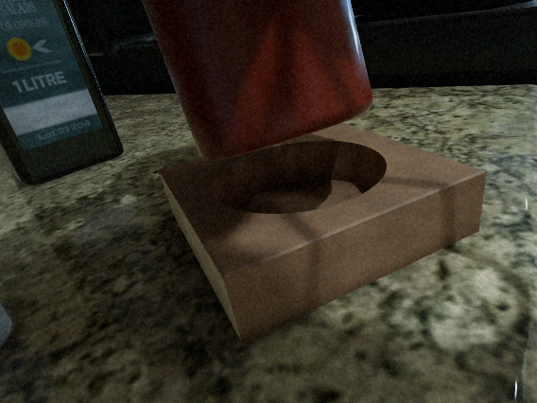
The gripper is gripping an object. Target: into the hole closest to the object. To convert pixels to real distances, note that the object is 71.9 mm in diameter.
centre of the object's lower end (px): [288, 136]
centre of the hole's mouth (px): [297, 170]
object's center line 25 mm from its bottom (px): [269, 73]
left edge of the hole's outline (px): [212, 183]
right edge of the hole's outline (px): [383, 157]
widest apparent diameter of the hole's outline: 176 px
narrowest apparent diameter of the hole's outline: 69 px
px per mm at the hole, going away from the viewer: 0.9
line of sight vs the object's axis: 87°
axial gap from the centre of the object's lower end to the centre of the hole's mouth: 14.4 mm
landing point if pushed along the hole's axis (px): [293, 168]
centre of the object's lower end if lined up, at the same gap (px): [293, 137]
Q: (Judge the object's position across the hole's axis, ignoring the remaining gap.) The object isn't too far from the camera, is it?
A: Yes, it is.
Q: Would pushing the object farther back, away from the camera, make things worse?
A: Yes
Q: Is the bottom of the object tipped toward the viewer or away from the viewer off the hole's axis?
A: toward
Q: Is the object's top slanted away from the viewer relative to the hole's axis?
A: yes
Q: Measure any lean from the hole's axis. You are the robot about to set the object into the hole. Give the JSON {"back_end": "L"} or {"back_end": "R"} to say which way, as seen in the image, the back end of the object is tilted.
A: {"back_end": "L"}
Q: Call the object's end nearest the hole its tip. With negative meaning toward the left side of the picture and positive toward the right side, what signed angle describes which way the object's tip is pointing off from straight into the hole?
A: +9°
